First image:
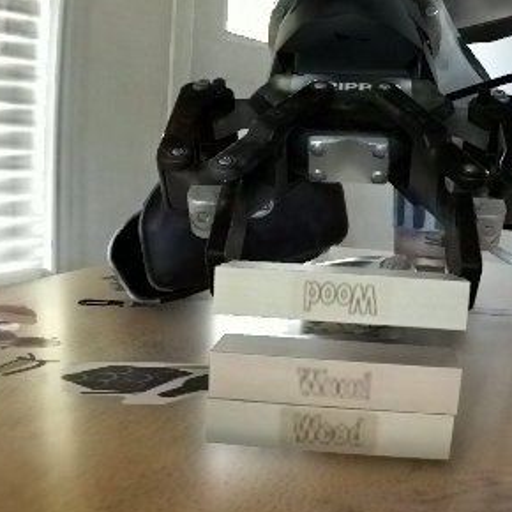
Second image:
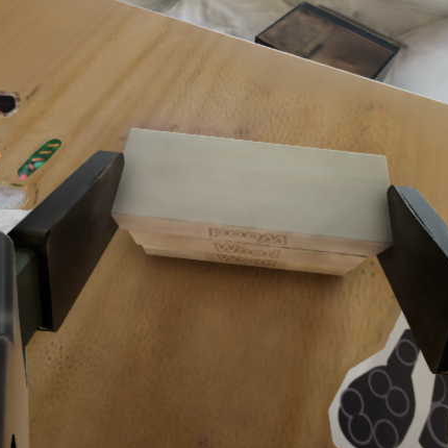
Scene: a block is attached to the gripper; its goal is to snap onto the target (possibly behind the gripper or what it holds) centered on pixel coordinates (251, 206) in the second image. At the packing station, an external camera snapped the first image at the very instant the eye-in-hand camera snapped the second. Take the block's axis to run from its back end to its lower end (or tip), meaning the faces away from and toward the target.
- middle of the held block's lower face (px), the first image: (340, 316)
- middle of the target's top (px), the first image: (337, 349)
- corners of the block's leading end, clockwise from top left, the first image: (212, 314), (228, 303), (454, 317), (466, 331)
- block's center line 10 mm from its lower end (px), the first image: (342, 284)
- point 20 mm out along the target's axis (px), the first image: (340, 285)
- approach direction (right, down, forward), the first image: [-0.04, 0.97, 0.23]
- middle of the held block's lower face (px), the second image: (251, 200)
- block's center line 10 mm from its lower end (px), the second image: (254, 188)
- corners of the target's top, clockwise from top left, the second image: (147, 160), (361, 185), (368, 258), (125, 230)
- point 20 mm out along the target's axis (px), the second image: (256, 178)
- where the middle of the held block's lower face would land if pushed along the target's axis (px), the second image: (249, 213)
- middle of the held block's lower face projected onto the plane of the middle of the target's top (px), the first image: (338, 347)

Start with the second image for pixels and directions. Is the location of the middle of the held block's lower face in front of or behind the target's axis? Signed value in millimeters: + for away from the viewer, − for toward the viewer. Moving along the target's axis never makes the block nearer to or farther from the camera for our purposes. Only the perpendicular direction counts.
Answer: -2

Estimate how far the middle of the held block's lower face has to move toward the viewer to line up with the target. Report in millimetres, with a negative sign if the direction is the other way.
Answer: -2

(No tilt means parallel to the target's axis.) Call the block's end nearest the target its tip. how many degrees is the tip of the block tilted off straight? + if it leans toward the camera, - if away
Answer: -3.7°

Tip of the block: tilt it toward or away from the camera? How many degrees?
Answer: Toward, 3.7°
